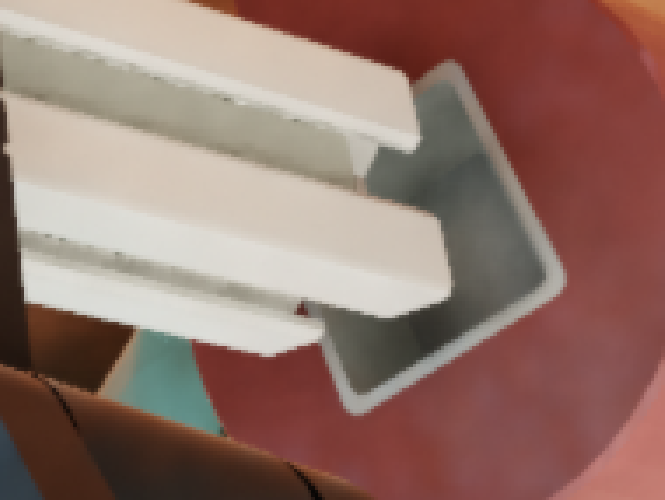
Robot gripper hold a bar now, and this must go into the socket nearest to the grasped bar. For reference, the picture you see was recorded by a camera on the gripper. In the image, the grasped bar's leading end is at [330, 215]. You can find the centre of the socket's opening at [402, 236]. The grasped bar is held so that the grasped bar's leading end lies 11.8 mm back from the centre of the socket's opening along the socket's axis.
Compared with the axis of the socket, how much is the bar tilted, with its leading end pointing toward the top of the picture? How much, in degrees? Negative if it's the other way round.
1.0
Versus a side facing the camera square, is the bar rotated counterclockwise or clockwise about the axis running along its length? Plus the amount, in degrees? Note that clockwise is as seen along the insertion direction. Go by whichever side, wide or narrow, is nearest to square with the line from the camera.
counterclockwise, 30.4°
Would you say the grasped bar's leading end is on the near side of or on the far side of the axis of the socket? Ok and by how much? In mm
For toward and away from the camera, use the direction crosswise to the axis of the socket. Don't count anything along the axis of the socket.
near side, 2.1 mm
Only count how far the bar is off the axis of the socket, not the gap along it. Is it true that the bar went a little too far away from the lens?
No
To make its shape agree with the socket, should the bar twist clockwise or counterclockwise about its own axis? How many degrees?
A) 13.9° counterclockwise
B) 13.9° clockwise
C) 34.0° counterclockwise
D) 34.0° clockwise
A
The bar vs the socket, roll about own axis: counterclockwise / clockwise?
clockwise
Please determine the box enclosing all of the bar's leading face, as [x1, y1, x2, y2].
[224, 66, 455, 359]
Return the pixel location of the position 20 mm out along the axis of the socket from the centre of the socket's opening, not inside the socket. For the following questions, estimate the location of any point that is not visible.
[247, 190]
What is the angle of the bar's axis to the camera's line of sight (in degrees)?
42.2°
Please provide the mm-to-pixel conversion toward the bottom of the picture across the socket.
10.7
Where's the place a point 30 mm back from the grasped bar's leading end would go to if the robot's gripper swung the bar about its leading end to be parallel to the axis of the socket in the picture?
[76, 139]
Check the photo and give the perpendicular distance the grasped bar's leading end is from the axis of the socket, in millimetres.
2.1 mm
